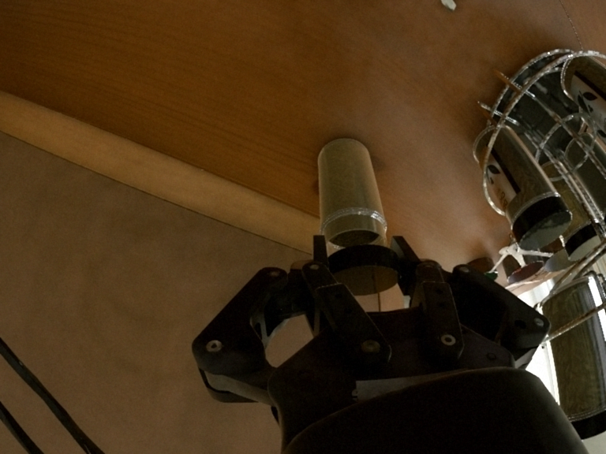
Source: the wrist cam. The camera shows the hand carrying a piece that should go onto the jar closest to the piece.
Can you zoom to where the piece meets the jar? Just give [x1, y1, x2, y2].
[290, 190, 420, 320]
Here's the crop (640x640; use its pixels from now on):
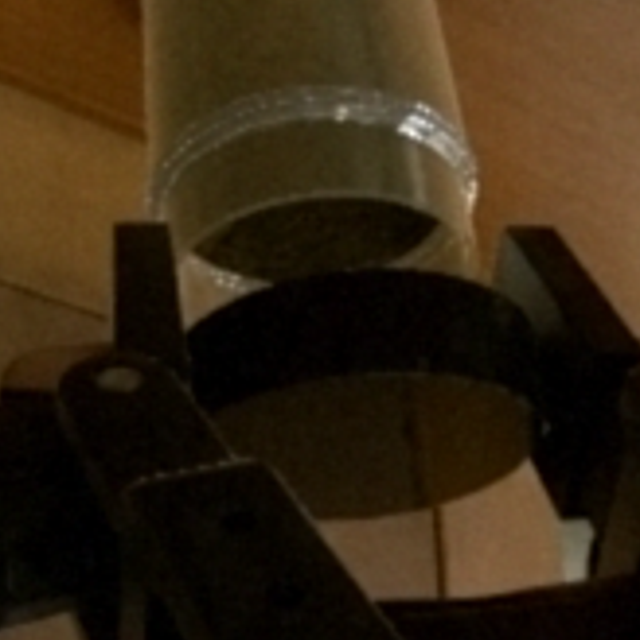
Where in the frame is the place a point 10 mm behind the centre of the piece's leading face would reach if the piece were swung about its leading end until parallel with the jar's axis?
(359, 437)
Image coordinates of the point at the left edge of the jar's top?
(163, 304)
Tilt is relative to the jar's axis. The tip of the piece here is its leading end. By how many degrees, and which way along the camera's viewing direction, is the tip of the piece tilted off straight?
2° toward the camera
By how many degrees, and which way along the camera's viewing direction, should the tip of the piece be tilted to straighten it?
2° away from the camera
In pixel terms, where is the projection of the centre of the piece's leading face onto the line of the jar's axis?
(330, 365)
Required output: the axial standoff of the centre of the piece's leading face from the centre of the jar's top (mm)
12 mm
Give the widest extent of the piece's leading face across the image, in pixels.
370 px
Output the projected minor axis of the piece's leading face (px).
170 px
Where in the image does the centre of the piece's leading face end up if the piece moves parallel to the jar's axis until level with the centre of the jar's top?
(341, 284)
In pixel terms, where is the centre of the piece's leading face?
(351, 363)
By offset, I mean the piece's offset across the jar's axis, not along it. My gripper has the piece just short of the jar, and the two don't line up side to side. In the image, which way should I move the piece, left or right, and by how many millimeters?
Left, 3 mm
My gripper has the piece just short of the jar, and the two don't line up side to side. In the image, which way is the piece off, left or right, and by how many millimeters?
Right, 3 mm
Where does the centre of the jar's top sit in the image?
(321, 286)
